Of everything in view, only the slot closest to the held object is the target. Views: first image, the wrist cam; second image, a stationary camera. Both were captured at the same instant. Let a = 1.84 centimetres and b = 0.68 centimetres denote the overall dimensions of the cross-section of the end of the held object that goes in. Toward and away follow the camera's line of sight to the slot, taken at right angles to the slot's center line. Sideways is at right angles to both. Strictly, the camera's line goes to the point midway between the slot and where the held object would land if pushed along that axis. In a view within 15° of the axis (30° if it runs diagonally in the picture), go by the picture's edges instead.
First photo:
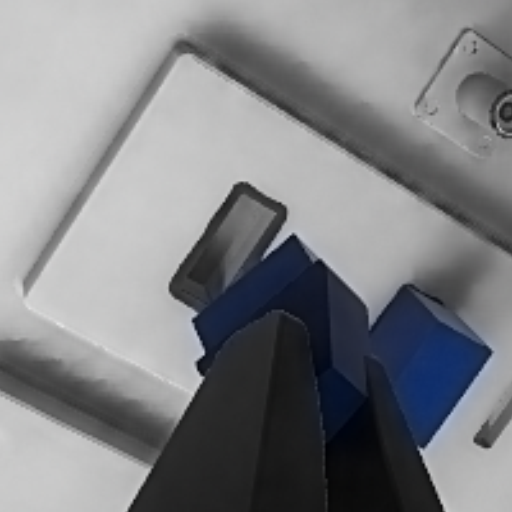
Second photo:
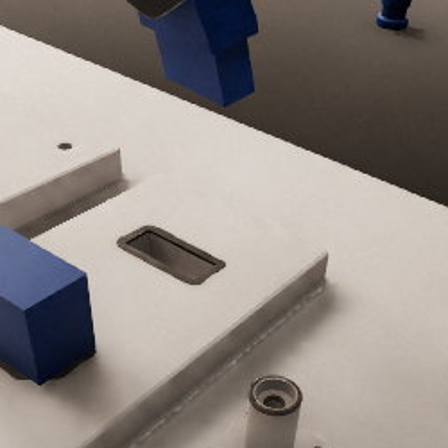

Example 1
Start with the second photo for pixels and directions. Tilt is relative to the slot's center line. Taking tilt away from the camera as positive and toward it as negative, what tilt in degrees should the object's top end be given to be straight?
+3°

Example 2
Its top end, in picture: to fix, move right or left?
right

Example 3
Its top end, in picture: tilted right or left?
left

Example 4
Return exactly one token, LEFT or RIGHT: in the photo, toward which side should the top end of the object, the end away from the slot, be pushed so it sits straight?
RIGHT

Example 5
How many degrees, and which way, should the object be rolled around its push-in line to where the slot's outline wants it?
15° counterclockwise.

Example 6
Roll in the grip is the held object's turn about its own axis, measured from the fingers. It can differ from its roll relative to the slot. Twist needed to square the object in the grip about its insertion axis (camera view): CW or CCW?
CCW

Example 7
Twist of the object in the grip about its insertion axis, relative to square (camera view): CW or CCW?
CW

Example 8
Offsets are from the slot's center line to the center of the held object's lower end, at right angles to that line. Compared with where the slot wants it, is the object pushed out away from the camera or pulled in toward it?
Pushed out

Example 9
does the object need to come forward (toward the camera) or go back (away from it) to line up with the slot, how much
forward, 2 mm

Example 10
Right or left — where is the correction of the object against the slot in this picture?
Left
